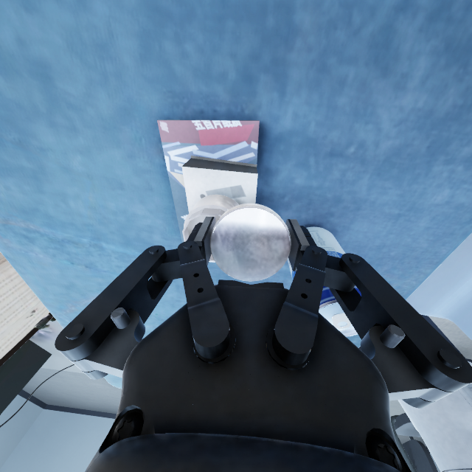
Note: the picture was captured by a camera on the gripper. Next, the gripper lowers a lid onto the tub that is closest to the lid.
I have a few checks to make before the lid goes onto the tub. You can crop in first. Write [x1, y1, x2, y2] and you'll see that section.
[110, 60, 370, 320]
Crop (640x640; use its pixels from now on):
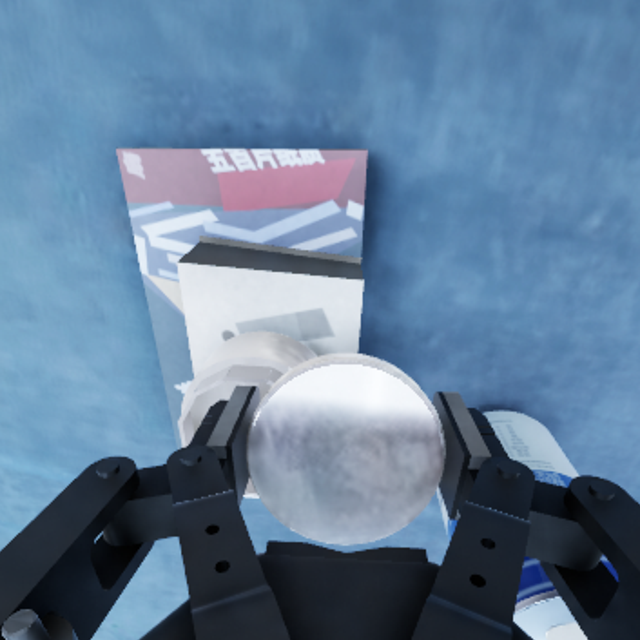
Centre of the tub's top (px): [250, 442]
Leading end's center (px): [343, 444]
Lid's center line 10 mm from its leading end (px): [344, 455]
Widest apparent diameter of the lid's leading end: 184 px
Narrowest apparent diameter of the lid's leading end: 173 px
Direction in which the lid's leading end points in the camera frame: [0.07, -0.30, 0.95]
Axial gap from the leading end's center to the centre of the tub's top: 10.2 mm
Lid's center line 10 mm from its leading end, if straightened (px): [343, 463]
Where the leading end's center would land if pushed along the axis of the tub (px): [344, 427]
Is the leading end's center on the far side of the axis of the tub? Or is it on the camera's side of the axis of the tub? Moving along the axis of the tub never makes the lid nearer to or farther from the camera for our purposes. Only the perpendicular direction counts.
Camera's side
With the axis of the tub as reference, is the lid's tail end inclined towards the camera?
Yes
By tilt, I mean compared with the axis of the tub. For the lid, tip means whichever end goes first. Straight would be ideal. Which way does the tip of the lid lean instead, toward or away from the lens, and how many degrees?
Away from the lens, 15°
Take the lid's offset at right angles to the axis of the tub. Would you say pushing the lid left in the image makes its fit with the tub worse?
No
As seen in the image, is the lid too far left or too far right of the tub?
Too far right
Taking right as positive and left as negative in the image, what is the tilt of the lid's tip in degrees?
2°
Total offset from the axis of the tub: 33.6 mm
